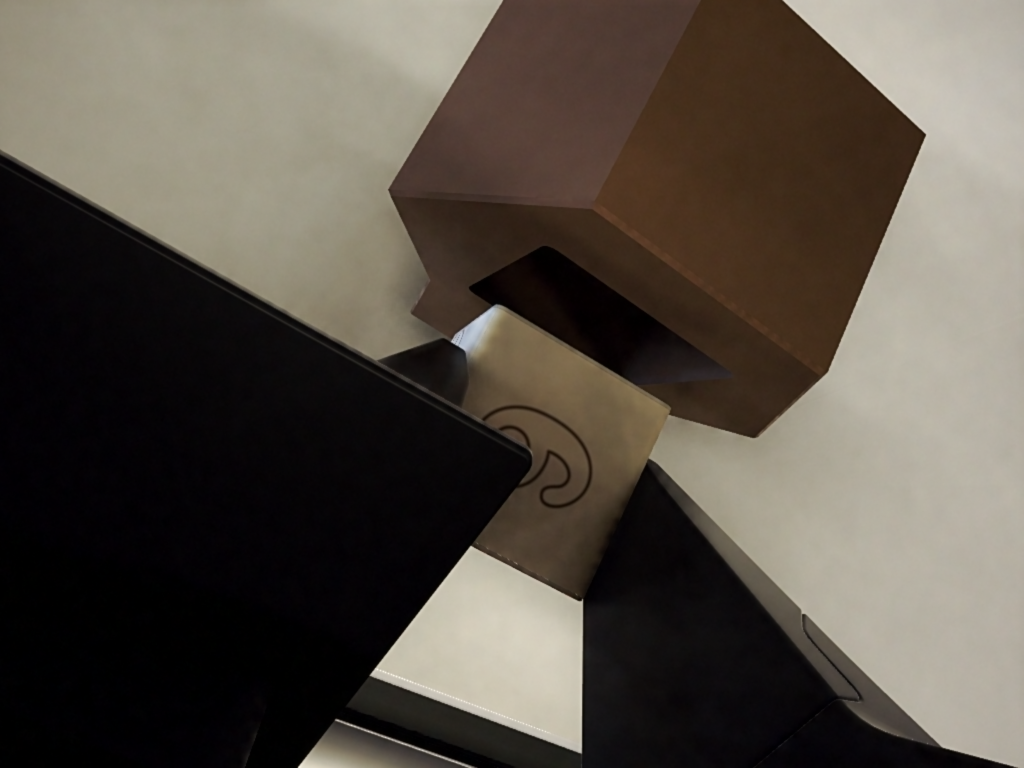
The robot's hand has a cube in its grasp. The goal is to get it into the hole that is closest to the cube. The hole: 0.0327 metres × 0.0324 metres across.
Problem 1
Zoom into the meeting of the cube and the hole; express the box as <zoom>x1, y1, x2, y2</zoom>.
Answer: <zoom>320, 0, 900, 580</zoom>
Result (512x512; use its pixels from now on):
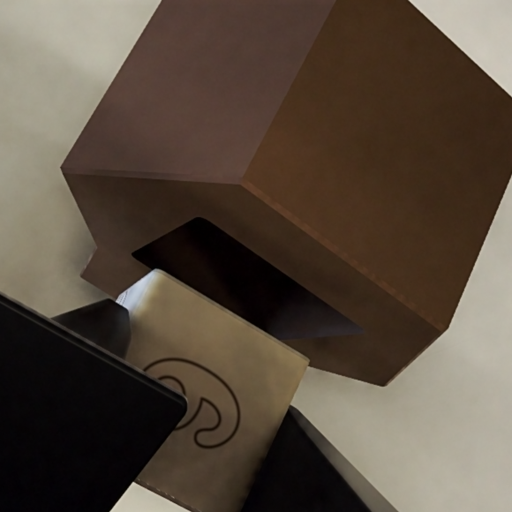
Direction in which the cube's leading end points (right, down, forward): [0.45, -0.87, 0.20]
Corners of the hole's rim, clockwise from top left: x=128, y=254, x=200, y=214, x=369, y=333, x=263, y=341
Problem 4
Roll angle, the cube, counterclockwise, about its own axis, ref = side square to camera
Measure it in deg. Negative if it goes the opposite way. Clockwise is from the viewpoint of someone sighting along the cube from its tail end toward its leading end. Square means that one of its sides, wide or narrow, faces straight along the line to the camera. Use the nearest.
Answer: -14
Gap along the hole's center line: 5.7 mm
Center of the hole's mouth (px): x=237, y=290
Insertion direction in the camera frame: [0.45, -0.86, 0.22]
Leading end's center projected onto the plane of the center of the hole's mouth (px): x=220, y=297
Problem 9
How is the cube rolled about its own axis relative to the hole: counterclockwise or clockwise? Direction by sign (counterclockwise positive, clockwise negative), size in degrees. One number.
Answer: 6
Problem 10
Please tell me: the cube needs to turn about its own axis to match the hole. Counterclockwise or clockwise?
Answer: Clockwise
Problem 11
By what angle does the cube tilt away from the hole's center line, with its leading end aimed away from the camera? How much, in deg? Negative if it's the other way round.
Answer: -1
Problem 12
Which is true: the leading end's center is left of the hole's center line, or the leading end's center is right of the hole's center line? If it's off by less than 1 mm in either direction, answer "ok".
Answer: Left
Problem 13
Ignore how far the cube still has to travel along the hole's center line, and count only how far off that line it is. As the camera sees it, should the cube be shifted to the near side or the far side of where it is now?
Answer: the near side
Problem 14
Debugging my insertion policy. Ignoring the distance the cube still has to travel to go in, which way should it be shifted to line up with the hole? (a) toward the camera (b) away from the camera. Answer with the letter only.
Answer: a
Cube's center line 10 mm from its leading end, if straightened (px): x=181, y=373
